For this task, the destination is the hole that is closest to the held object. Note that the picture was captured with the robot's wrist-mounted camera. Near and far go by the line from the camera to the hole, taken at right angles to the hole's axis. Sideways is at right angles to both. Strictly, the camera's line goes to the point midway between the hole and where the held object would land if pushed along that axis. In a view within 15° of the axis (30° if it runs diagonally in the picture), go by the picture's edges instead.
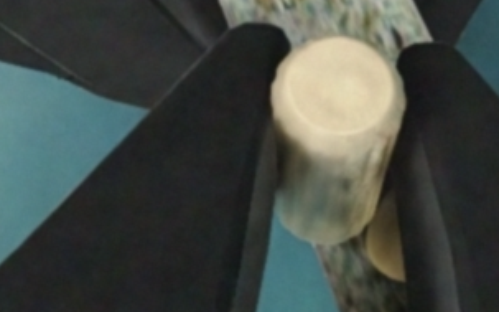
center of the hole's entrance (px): (415, 228)
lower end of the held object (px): (322, 200)
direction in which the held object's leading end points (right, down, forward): [-0.05, 0.44, 0.89]
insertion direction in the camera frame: [0.19, 0.53, 0.83]
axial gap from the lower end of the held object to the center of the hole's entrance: 4 mm
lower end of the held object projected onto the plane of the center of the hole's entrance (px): (332, 218)
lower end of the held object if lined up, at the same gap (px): (408, 210)
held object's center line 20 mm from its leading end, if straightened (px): (258, 80)

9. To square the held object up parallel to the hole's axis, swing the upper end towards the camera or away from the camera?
away

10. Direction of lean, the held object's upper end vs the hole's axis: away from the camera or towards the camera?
towards

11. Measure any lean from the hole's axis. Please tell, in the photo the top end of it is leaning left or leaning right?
right

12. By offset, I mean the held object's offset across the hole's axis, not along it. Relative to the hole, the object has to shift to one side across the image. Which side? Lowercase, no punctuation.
right

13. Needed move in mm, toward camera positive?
4 mm

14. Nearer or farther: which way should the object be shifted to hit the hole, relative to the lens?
Nearer
